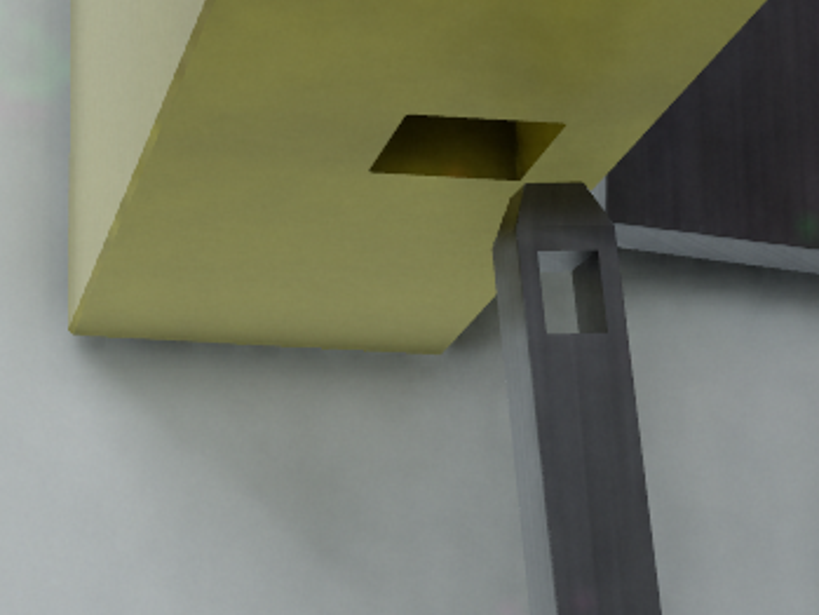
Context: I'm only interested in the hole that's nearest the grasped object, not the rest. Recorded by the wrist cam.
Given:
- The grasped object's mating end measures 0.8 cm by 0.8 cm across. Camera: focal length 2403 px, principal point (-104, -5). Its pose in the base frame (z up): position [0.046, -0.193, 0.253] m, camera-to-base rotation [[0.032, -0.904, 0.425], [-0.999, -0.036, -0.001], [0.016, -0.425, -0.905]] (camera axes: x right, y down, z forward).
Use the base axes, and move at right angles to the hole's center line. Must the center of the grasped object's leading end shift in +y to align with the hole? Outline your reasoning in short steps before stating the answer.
Move right ≈ -6.3 mm, along [-0.01, -0.96, 0.26]
Move away from the camera ≈ 4.5 mm, along [0.00, -0.26, -0.96]
y: -6.3 × -0.96 + 4.5 × -0.26 = 4.9 mm
So: Yes

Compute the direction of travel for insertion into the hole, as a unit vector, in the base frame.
[1.00, -0.01, 0.00]

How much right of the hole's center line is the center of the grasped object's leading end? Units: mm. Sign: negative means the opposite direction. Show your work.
Leading end at (546, 188), hole at (464, 148)
Gap along the axis ≈ 5.7 mm
Pushed straight in, it lands at (541, 124)
Its miss has a component of 78.1 px right
Scale that way ≈ 12.31 px/mm
Offset = 78.1 / 12.31 = 6.3 mm
So: 6.3

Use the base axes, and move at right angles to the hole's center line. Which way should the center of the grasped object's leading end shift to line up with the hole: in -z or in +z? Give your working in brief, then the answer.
Move right ≈ -6.3 mm, along [-0.01, -0.96, 0.26]
Move away from the camera ≈ 4.5 mm, along [0.00, -0.26, -0.96]
z: -6.3 × 0.26 + 4.5 × -0.96 = -6.0 mm
So: -z

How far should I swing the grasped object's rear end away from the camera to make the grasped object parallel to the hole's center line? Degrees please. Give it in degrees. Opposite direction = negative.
-7

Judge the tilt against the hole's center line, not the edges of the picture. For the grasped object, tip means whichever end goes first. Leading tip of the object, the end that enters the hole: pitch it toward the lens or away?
Away

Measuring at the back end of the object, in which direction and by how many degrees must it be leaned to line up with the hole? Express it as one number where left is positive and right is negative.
+2°

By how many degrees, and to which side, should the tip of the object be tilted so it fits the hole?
2° to the right

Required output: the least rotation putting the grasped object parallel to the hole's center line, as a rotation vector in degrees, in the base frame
[0, 7, -4]

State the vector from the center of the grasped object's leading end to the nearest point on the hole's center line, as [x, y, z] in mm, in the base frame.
[0.0, 4.9, -6.0]

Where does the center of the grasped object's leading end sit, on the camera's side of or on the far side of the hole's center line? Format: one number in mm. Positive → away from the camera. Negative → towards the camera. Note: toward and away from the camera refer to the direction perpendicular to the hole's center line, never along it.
-4.5

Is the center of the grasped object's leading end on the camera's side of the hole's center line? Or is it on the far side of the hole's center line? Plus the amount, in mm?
4.5 mm to the camera's side
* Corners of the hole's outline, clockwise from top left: (406, 114), (567, 123), (519, 181), (367, 172)
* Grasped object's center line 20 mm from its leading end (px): (574, 435)
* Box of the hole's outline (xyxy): [367, 114, 567, 181]
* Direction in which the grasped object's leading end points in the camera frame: [-0.02, -0.95, 0.32]
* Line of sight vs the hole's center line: 69 degrees
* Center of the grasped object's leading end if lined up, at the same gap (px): (469, 211)
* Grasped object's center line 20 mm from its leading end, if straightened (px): (566, 429)
